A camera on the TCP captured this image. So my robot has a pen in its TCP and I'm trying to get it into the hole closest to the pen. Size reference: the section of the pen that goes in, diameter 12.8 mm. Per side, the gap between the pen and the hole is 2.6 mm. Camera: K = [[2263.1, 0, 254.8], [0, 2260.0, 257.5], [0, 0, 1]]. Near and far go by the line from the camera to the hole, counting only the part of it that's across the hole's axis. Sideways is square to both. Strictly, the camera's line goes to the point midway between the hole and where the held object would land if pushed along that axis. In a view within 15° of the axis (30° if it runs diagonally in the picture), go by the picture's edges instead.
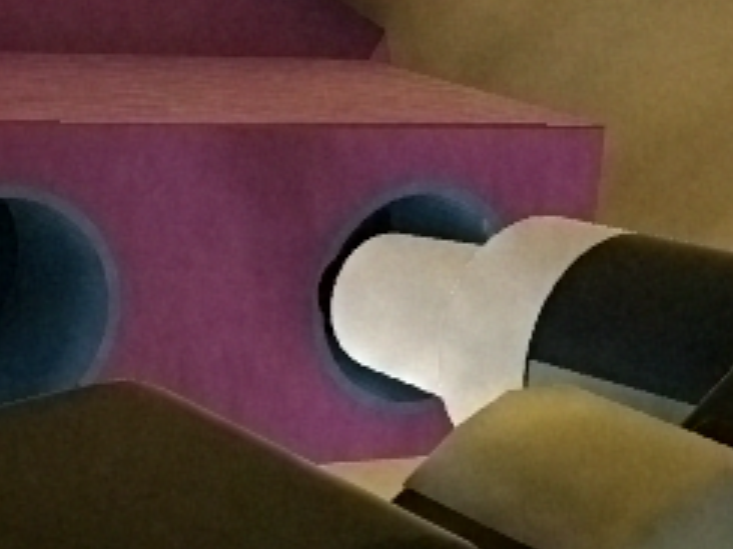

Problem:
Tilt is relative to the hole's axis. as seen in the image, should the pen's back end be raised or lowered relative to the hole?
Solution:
it should be lowered.

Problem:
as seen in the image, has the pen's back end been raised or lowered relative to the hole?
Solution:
it's been raised.

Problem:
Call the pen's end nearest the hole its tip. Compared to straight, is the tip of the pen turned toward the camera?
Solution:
Yes

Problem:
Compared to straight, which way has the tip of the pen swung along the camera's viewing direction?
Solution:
Toward the camera

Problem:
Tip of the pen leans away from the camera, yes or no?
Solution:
No

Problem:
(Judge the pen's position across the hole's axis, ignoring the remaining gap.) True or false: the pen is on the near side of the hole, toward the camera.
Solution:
True
